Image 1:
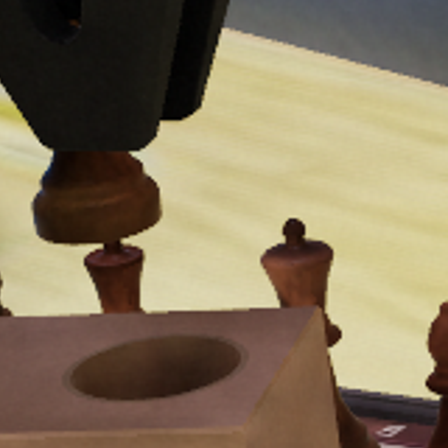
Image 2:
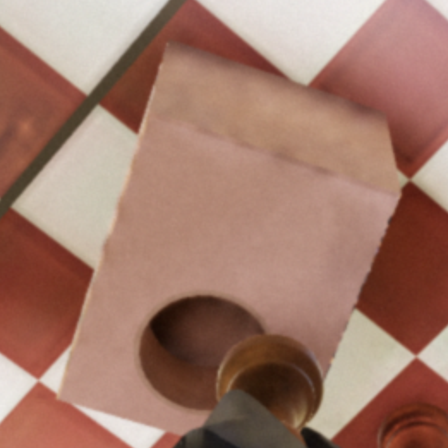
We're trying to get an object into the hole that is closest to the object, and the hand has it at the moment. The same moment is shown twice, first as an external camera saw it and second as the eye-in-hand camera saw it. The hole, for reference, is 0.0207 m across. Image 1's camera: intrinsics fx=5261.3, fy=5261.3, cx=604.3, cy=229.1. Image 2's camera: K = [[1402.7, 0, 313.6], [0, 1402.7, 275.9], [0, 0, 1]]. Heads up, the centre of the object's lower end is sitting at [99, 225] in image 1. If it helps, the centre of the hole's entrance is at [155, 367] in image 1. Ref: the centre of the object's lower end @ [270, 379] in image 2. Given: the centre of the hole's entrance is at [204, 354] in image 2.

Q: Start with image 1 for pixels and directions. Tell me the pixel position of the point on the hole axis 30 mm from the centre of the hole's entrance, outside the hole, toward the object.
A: [122, 131]
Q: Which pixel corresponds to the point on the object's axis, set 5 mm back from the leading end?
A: [93, 186]
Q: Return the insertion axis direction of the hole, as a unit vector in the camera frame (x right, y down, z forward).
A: [0.10, 0.94, 0.33]
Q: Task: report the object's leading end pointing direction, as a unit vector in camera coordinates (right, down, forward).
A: [0.11, 0.94, 0.31]
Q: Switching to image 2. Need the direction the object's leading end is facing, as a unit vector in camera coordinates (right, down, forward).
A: [-0.04, -0.42, 0.91]
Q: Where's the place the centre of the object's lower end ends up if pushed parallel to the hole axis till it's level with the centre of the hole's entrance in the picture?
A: [271, 331]
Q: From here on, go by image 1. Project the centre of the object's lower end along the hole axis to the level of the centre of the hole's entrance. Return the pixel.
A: [116, 343]
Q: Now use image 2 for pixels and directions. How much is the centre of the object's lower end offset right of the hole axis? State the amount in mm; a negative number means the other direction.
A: 10.2
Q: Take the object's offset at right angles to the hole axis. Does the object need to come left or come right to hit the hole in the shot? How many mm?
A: Left, 10.2 mm
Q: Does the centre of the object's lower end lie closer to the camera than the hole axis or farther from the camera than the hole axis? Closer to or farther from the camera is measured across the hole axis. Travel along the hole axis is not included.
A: Closer
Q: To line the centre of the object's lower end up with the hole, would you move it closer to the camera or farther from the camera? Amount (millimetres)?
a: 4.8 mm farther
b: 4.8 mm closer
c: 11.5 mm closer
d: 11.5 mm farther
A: a
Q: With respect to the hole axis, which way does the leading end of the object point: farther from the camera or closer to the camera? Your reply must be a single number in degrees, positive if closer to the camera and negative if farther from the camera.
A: 0
